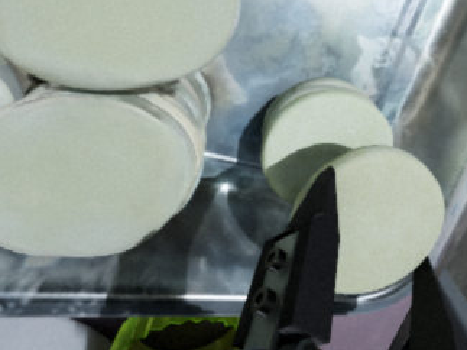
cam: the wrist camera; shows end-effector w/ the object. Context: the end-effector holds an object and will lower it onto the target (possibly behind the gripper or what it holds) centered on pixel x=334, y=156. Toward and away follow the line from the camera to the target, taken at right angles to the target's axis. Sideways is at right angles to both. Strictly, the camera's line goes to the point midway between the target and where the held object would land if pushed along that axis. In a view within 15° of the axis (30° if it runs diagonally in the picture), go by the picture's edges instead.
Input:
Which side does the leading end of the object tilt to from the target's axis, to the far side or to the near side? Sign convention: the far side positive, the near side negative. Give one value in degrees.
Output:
0
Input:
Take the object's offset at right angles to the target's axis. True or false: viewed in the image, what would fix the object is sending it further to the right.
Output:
False
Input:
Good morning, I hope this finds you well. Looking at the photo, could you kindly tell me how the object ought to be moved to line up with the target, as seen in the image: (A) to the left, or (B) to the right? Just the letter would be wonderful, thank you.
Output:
A
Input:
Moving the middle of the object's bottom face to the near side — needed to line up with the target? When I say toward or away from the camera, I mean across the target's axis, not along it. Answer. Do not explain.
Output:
yes
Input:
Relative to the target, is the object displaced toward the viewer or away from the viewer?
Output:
Away from the viewer
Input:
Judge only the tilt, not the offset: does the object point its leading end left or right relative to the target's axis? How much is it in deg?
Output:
right, 1°
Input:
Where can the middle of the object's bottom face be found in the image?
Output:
(369, 215)
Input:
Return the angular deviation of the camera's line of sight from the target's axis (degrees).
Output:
31°
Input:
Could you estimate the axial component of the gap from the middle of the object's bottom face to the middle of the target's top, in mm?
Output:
35 mm
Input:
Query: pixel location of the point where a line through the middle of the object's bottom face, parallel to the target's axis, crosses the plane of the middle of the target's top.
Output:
(349, 176)
